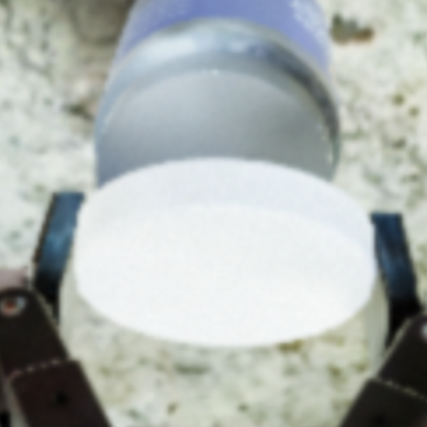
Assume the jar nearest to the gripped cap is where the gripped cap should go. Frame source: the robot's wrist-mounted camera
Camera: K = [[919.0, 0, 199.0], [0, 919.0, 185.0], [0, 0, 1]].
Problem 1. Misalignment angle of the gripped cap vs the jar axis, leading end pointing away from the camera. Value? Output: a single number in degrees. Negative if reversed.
-25
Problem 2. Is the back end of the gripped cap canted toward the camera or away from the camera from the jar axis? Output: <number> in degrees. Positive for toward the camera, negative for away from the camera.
-25
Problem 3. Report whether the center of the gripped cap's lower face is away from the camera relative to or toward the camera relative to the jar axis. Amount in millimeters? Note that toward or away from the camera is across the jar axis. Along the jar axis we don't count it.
Away, 0.3 mm
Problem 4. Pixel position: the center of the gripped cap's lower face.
(223,241)
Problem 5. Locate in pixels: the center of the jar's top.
(212,179)
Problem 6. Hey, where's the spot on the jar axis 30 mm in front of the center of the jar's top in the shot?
(207,252)
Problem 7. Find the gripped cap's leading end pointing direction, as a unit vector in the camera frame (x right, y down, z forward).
[0.06, -0.84, 0.54]
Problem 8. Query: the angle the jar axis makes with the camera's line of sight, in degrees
32°
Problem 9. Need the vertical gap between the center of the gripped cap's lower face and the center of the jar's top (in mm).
25.1 mm
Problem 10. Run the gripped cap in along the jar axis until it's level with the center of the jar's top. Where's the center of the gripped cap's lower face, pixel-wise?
(226,181)
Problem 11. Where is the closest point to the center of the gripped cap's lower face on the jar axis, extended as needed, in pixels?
(208,239)
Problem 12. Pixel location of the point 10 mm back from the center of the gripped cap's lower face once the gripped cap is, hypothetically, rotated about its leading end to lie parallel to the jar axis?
(222,268)
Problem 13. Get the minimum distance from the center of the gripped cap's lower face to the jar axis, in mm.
3.5 mm
